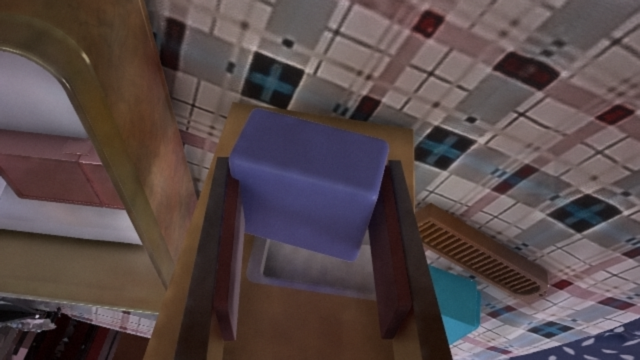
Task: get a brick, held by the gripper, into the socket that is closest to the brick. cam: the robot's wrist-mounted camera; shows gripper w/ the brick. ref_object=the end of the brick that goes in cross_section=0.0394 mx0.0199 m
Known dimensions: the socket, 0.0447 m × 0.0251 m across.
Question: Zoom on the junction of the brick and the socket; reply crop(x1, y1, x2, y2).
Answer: crop(80, 10, 430, 360)
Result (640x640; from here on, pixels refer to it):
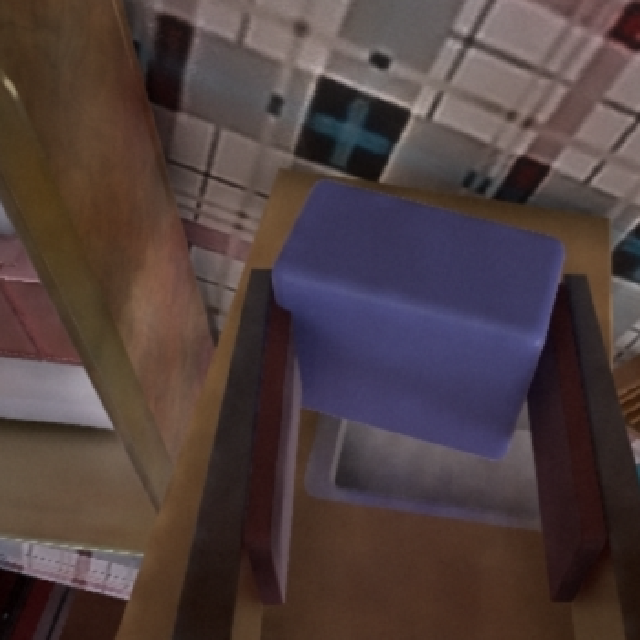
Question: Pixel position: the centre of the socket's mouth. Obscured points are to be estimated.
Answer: (451, 445)
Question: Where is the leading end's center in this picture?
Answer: (410, 389)
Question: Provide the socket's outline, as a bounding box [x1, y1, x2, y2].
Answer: [327, 376, 564, 521]
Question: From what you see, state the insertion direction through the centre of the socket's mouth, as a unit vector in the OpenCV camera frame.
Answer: [-0.09, 0.61, 0.79]
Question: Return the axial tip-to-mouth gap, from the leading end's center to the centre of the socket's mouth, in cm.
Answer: 1.81 cm
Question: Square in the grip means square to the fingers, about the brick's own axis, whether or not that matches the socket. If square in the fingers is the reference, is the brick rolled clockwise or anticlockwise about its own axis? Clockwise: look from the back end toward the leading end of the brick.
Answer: clockwise
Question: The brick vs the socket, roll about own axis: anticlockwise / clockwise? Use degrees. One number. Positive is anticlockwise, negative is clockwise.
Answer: -8
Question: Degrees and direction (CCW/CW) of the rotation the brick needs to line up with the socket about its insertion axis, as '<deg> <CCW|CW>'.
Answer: 8 CCW
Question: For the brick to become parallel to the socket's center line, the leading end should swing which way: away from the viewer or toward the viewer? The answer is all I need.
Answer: toward
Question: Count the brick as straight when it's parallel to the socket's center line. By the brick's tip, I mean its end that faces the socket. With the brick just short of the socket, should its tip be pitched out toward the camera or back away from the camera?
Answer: Out toward the camera
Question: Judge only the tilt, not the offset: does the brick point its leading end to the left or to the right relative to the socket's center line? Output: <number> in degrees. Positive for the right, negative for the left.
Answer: 0
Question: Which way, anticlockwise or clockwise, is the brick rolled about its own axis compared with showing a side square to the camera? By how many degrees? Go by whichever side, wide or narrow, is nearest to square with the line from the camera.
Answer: clockwise, 11 degrees
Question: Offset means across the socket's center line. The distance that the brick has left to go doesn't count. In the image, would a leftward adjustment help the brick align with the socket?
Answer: No
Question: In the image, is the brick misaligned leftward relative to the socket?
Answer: Yes
